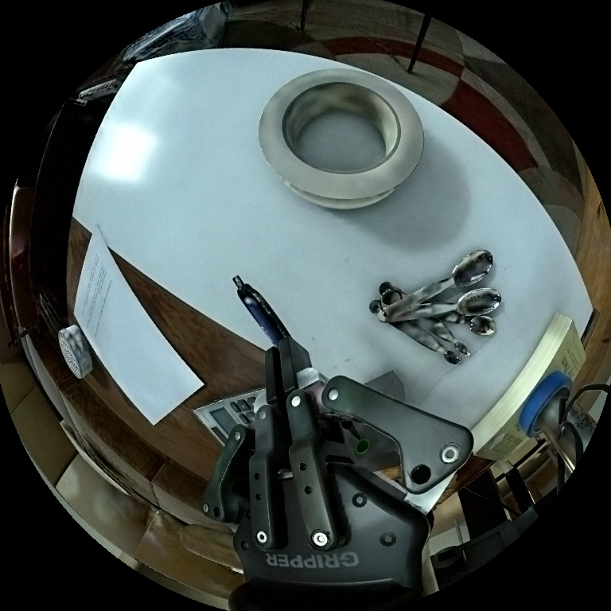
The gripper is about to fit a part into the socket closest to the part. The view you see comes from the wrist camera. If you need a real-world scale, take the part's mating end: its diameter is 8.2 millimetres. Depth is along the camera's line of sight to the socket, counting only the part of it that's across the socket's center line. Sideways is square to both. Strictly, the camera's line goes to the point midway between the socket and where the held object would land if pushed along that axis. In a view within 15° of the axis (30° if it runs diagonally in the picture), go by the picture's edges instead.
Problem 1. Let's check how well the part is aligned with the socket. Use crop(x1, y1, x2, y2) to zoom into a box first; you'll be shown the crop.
crop(330, 380, 430, 480)
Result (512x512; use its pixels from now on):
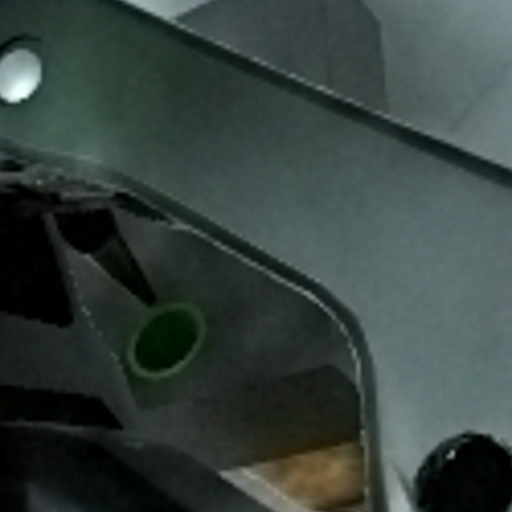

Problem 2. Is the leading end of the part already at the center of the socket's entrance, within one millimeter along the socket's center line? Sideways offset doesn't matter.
Yes
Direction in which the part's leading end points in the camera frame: [0.58, 0.81, 0.05]
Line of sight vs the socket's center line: 45°

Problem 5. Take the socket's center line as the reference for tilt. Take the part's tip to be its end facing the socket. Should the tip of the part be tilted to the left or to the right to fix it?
The tip should be tilted to the right.

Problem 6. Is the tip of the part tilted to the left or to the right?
The tip is tilted to the left.
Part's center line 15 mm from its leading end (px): (101, 243)
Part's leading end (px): (152, 303)

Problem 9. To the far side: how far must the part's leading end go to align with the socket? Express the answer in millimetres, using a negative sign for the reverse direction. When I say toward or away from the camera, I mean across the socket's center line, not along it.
-7.5

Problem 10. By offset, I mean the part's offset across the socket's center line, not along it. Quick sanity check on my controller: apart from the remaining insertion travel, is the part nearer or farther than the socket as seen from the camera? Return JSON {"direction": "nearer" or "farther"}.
{"direction": "farther"}
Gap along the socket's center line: 0.1 mm
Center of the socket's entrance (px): (166, 340)
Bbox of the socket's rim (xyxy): [134, 309, 199, 371]
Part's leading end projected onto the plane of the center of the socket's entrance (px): (153, 303)
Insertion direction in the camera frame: [0.64, 0.75, 0.13]
